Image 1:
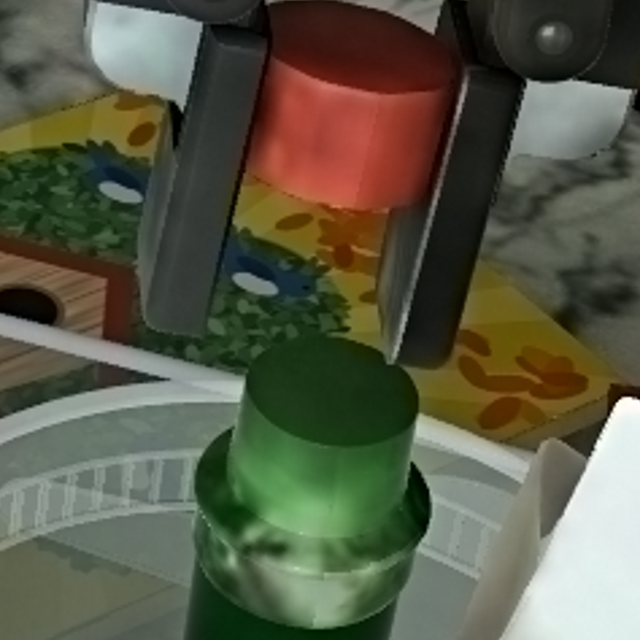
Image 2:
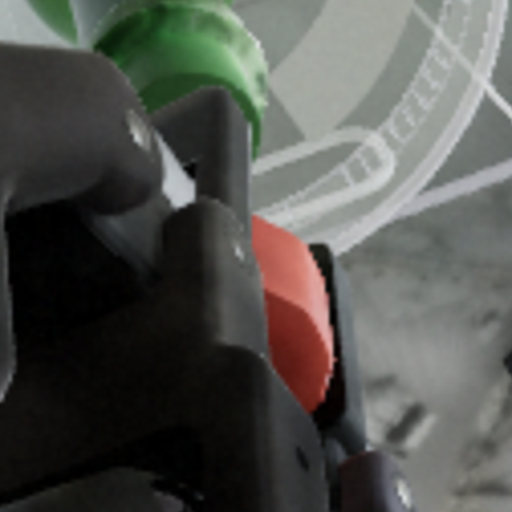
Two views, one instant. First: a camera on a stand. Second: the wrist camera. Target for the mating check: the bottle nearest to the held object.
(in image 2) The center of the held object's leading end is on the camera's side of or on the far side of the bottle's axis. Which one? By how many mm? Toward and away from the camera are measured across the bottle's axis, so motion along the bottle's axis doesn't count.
far side, 5 mm
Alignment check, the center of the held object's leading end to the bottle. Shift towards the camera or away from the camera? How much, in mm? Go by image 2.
towards, 5 mm
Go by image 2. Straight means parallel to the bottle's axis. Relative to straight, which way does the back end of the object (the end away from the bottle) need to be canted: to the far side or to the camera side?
Far side
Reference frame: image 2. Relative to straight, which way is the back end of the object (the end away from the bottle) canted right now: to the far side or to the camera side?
Camera side
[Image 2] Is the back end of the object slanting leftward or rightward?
It slants leftward.
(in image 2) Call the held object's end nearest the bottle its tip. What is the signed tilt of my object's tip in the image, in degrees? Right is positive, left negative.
10°
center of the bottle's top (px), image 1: (332, 389)
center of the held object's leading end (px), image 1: (327, 160)
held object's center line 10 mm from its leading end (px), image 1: (347, 79)
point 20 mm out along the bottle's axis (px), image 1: (357, 251)
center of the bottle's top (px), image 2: (189, 140)
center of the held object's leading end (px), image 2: (224, 295)
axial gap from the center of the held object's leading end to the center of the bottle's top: 30 mm
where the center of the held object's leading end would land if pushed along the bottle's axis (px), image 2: (187, 176)
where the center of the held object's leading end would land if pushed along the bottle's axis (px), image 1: (290, 369)
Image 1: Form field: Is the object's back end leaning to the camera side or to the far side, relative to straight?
The back end leans 9° to the far side.
